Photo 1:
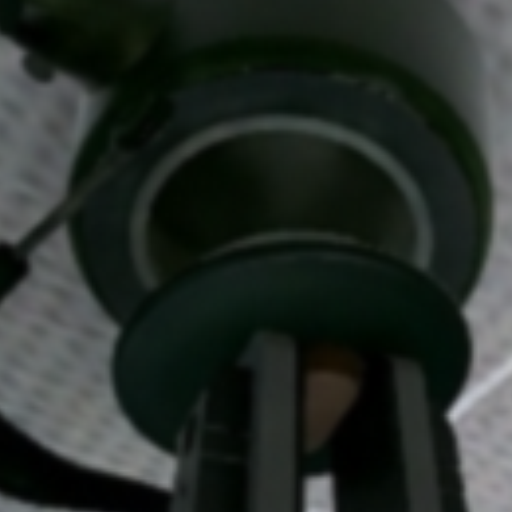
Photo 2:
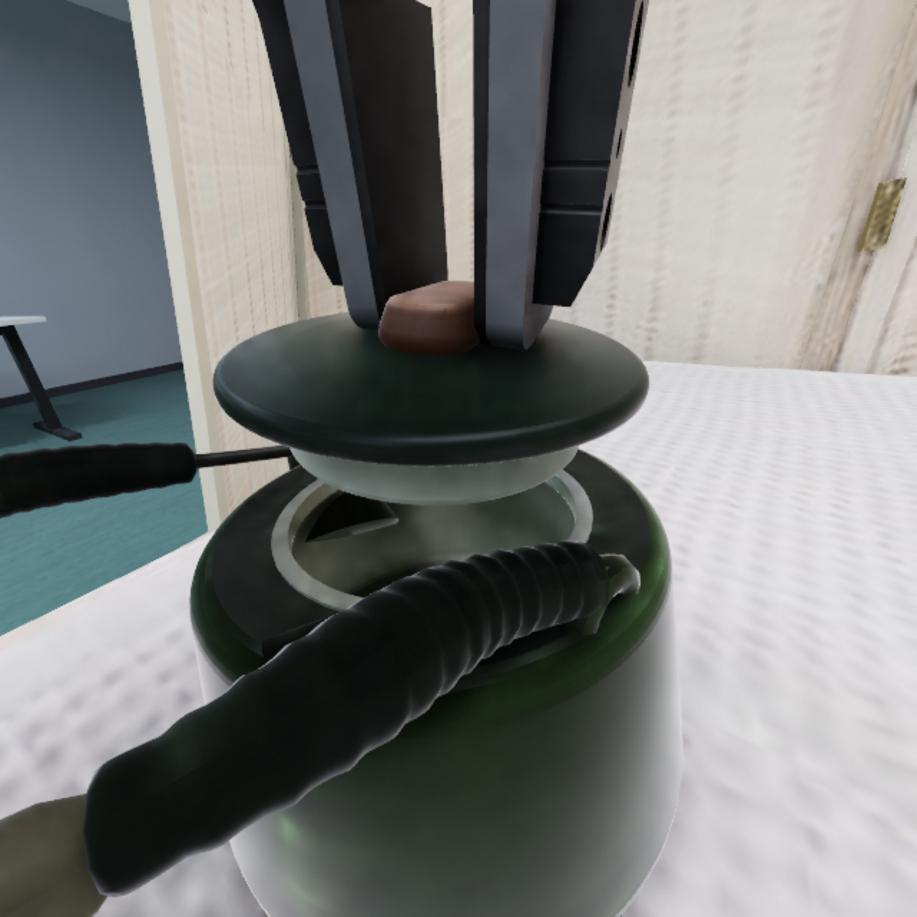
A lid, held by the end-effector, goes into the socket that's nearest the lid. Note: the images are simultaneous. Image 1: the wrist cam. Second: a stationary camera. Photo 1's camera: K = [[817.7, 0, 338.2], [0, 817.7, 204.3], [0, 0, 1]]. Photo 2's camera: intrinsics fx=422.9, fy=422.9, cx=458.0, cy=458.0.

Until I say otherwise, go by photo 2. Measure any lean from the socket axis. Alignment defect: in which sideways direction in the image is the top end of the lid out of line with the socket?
Right
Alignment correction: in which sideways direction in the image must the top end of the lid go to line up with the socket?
Left
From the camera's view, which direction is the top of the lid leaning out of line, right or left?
Right
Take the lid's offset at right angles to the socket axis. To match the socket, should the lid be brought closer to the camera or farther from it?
Farther
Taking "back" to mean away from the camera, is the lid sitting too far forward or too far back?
too far forward
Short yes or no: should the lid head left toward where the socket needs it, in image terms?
Yes
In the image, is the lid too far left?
No
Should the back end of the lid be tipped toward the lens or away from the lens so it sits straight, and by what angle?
Away from the lens, 6°
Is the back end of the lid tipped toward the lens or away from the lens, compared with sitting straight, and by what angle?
Toward the lens, 6°
